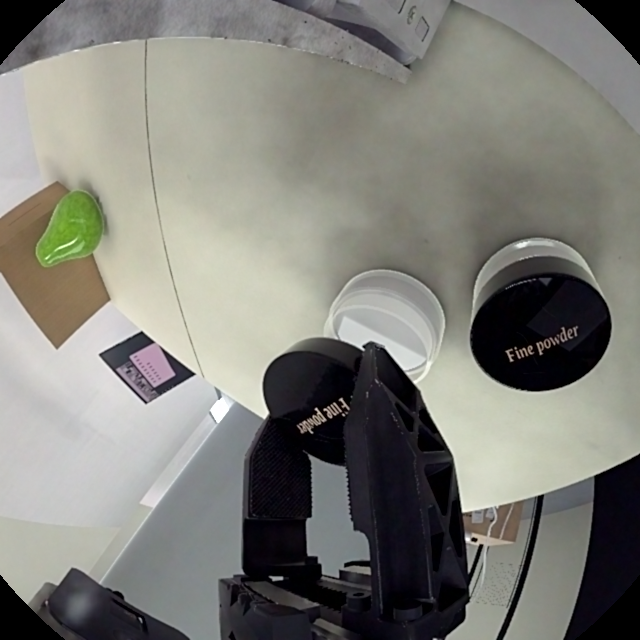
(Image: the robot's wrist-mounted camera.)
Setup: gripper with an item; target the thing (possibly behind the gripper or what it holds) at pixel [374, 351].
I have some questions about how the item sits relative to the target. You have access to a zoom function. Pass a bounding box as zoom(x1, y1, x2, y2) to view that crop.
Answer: zoom(240, 240, 470, 470)
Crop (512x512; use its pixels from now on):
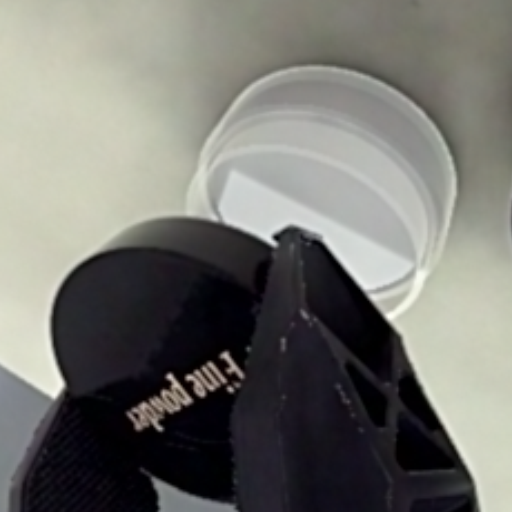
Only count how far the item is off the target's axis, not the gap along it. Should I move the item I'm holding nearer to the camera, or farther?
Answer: I should move it nearer.
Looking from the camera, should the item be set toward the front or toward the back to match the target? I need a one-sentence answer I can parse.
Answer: It should be set toward the front.
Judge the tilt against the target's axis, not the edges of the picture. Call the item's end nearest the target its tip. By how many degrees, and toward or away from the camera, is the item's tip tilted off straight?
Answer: 17 degrees, away from the camera.
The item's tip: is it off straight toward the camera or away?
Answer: Away, by 17°.
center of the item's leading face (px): (213, 354)
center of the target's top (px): (300, 247)
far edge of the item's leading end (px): (168, 431)
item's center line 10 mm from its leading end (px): (184, 390)
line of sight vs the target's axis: 51°
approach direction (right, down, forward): [0.46, -0.63, 0.63]
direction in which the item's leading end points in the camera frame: [0.48, -0.37, 0.79]
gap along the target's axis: 0.0263 m
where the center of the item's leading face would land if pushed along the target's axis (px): (271, 246)
